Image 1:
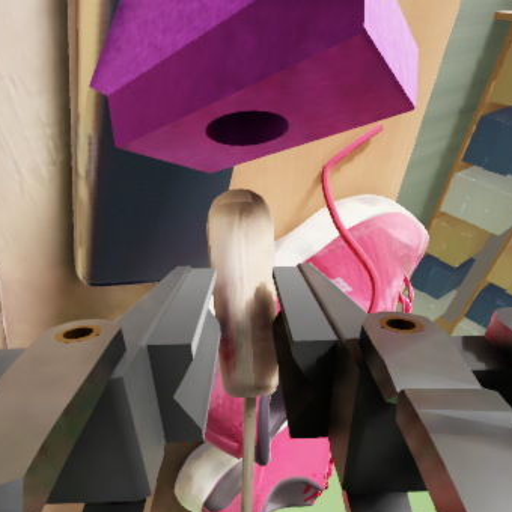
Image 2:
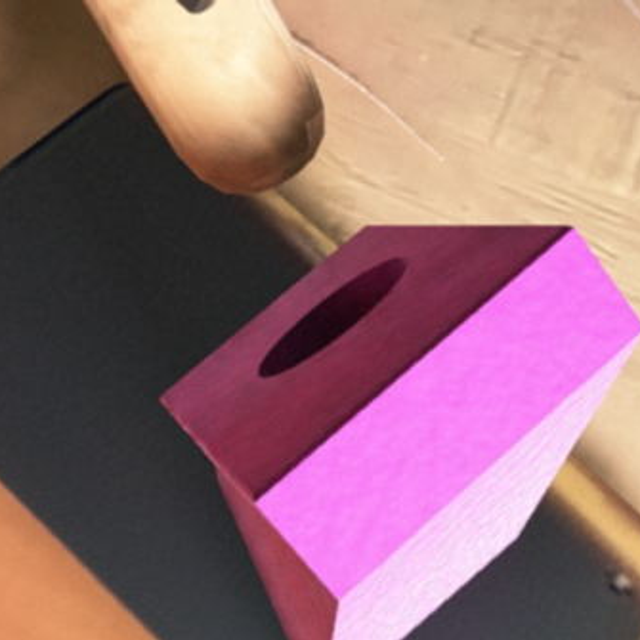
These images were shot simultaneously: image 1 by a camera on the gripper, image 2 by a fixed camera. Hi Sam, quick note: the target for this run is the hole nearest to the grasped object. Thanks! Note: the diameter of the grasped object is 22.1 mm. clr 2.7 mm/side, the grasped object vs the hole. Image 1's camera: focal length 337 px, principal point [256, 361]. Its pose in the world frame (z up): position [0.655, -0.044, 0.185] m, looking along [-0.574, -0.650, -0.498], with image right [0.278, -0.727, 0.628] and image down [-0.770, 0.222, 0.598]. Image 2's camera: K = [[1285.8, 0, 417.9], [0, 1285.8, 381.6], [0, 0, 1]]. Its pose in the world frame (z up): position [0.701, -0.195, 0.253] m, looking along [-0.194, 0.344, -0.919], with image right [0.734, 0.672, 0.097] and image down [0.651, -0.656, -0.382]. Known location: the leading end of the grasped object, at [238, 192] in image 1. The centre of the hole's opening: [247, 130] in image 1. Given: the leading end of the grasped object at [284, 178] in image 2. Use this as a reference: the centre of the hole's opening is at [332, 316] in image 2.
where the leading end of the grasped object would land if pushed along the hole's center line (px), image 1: [232, 124]
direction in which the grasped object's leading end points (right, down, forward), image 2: [0.49, 0.81, 0.33]
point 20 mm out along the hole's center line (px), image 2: [246, 208]
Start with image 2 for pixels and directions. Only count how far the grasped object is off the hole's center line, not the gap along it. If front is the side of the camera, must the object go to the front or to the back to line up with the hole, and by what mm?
To the front, 1.5 mm.
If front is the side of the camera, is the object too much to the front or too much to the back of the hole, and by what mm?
Too much to the back, 1.5 mm.
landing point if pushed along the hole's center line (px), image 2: [367, 285]
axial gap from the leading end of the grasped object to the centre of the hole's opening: 20.0 mm
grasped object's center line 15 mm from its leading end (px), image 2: [228, 86]
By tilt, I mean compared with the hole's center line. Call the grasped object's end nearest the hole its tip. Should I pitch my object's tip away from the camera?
No.
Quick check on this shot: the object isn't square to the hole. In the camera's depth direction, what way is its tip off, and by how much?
Away from the camera, 3°
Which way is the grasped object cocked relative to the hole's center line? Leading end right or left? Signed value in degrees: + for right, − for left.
-6
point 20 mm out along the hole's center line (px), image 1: [251, 195]
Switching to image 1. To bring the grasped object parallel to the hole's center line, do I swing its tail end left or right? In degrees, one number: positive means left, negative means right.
0
